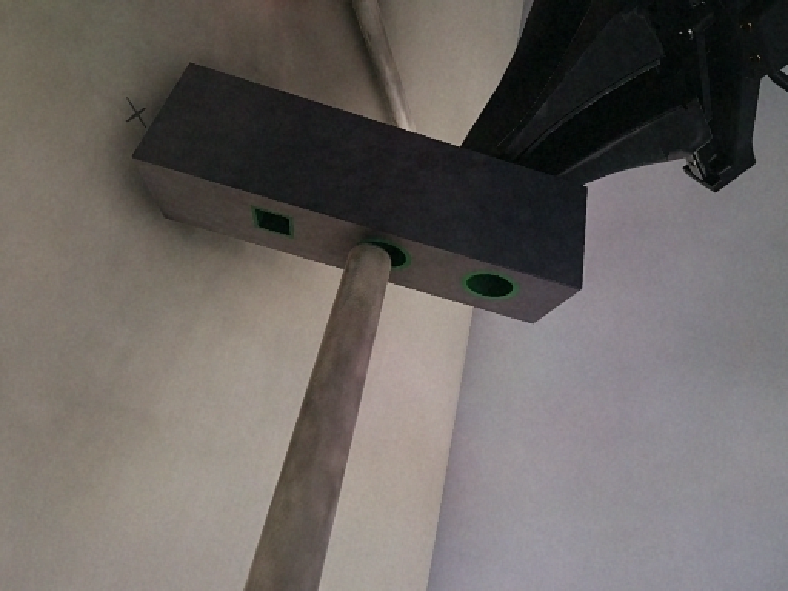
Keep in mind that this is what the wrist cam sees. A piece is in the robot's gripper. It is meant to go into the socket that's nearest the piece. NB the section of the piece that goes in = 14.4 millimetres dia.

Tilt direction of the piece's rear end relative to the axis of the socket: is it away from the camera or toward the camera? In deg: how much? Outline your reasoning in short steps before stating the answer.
If it were straight, the piece would be seen about 61° from end-on
It's seen about 47° from end-on
Its rear end leans 61 - 47 = 14° toward the camera, so its leading end points away from the camera
Answer: 14° toward
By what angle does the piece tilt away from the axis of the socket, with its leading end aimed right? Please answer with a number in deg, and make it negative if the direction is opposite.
-1
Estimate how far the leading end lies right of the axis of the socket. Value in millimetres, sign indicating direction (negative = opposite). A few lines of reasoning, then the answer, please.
Leading end at [371, 255], socket at [383, 254]
Gap along the axis ≈ 1.3 mm
Pushed straight in, it lands at [372, 252]
Its miss has a component of 11.3 px left
Scale that way ≈ 3.02 px/mm
Offset = 11.3 / 3.02 = 3.7 mm
Answer: -3.7
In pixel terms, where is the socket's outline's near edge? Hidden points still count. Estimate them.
[386, 243]
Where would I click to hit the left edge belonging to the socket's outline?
[360, 248]
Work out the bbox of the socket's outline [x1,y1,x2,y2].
[360, 241, 406, 266]
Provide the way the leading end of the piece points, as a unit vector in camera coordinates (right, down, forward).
[0.16, -0.77, 0.62]
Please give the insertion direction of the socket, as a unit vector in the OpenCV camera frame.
[0.22, -0.88, 0.42]
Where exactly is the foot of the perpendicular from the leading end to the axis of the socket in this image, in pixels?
[382, 258]
